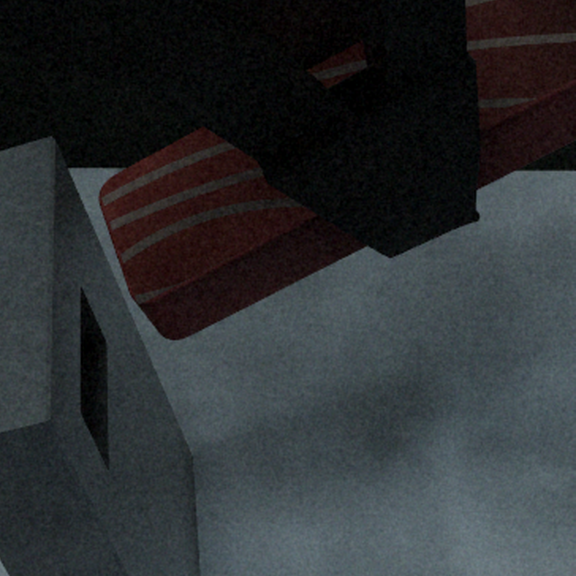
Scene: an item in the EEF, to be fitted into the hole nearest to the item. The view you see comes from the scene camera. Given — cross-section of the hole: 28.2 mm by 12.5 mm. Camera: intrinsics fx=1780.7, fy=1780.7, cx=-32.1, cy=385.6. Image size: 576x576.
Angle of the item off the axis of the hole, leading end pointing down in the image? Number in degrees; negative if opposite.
12
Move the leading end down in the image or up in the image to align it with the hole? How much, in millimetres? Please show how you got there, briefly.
Leading end at (128, 266), hole at (94, 375)
Gap along the axis ≈ 9.3 mm
Pushed straight in, it lands at (67, 283)
Its miss has a component of 96.5 px up in the image
Scale that way ≈ 6.76 px/mm
Offset = 96.5 / 6.76 = 14.3 mm
Answer: Down, 14.3 mm
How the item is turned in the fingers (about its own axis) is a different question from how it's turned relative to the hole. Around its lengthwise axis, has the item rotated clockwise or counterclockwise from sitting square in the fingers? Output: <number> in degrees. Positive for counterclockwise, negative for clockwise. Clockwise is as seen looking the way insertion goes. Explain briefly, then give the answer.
Across its leading end, its midline runs from (108, 209) to (149, 328)
Square in the fingers, that would run from (115, 219) to (141, 317)
So it's rolled about 11° counterclockwise
Answer: 11
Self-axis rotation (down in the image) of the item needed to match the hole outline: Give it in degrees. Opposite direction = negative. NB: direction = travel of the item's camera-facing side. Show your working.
Across its leading end, its midline runs from (108, 209) to (149, 328)
Matched to the hole, that would run from (115, 218) to (142, 318)
So it's rolled about 10° down in the image
Answer: -10
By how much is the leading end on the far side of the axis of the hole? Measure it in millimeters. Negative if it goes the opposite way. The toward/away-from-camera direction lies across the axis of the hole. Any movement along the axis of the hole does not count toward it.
-1.4
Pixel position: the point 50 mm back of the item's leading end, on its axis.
(445, 99)
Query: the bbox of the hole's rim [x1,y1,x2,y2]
[80, 284, 108, 471]
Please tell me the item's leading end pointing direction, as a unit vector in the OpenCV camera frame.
[-0.86, 0.44, 0.27]
